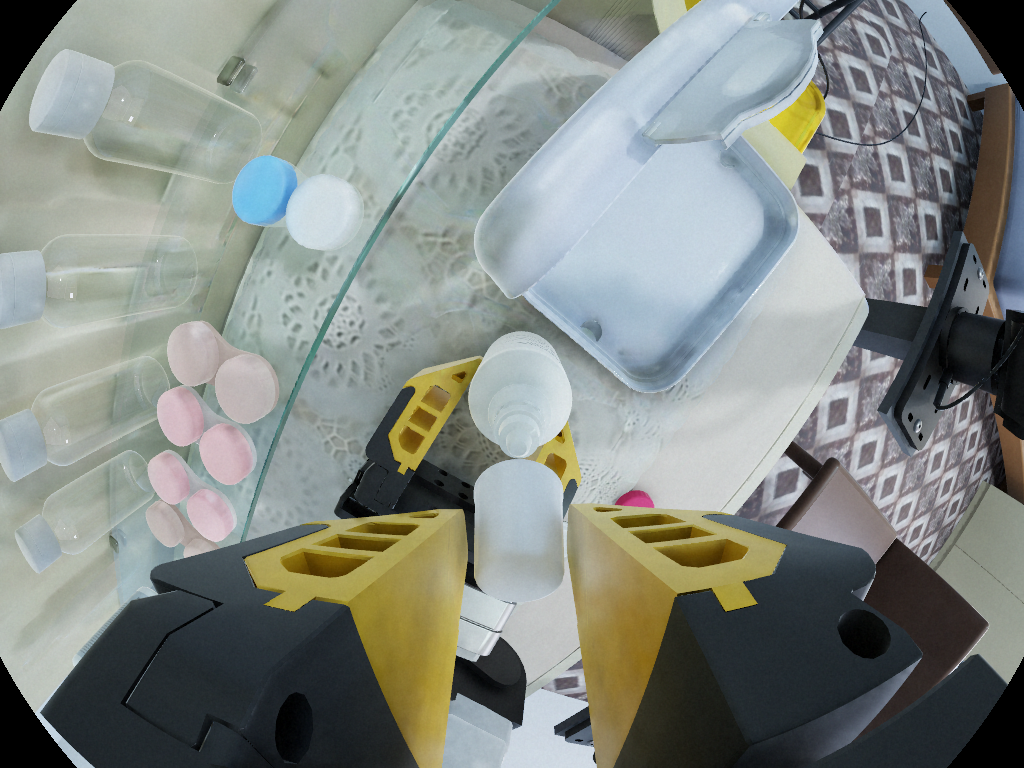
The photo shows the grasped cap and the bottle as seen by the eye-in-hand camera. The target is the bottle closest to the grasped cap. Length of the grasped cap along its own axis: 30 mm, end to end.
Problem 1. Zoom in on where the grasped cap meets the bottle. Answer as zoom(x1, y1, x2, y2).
zoom(450, 420, 620, 590)
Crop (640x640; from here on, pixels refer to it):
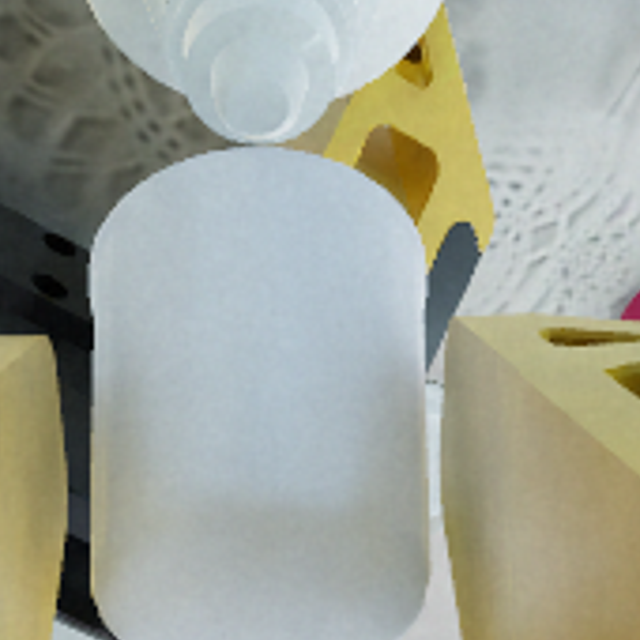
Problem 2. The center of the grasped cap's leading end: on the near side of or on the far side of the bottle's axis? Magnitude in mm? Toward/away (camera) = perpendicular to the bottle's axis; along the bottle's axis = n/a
8 mm to the far side
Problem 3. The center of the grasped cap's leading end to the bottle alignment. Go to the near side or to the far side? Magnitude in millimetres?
8 mm to the near side
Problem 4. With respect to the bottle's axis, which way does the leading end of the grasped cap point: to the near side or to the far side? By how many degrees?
11 degrees to the near side
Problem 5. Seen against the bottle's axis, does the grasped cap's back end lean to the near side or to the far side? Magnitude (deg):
11 degrees to the far side
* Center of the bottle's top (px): [258, 107]
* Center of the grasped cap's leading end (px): [257, 277]
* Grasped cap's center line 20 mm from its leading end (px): [259, 479]
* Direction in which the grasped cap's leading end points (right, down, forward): [0.01, -0.43, 0.90]
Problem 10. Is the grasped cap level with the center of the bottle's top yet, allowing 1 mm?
No
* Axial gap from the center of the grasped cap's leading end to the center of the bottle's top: 14 mm
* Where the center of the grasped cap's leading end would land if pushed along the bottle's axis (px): [258, 190]
